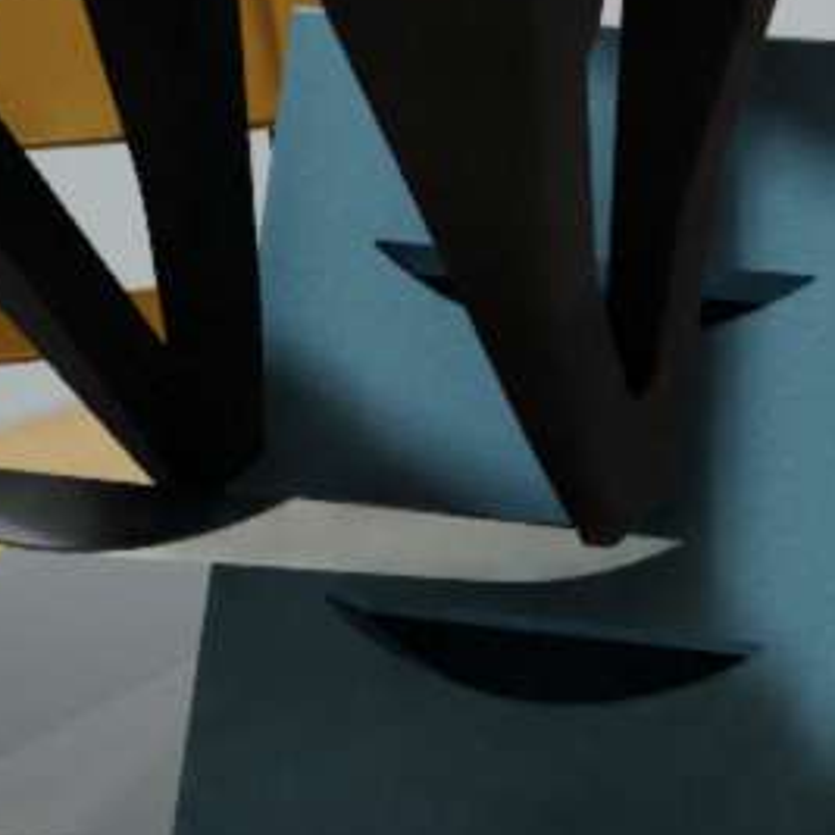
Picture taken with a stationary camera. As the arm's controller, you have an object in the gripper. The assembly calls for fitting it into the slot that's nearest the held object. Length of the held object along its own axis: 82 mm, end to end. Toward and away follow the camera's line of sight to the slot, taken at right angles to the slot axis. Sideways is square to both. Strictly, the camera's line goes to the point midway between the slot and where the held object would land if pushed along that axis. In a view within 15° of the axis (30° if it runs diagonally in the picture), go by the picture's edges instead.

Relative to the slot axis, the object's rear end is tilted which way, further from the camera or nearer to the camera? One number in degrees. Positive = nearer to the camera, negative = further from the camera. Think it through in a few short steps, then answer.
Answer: Leading end at [478, 549]
50 mm back along its center line: [237, 527]
If it were straight, that would be at [321, 468]
The difference has a component of 55.3 px further from the camera
At about 9.7 px/mm, that's 55.3 / 9.7 = 5.7 mm
Its rear end leans asin(5.7 / 50) = 7° that way, so its leading end points nearer to the camera
Final answer: -7

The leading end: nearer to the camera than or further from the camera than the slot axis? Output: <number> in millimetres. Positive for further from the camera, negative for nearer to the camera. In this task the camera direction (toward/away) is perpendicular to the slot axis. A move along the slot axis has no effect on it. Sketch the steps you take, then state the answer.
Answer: Leading end at [478, 549], slot at [534, 660]
Gap along the axis ≈ 5.6 mm
Pushed straight in, it lands at [492, 556]
Its miss has a component of 81.5 px further from the camera
Scale that way ≈ 8.33 px/mm
Offset = 81.5 / 8.33 = 9.8 mm
Final answer: 9.8
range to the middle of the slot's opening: 32.2 cm
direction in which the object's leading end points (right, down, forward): [0.39, -0.02, 0.92]
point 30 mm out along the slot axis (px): [453, 626]
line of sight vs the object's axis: 28°
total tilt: 12°
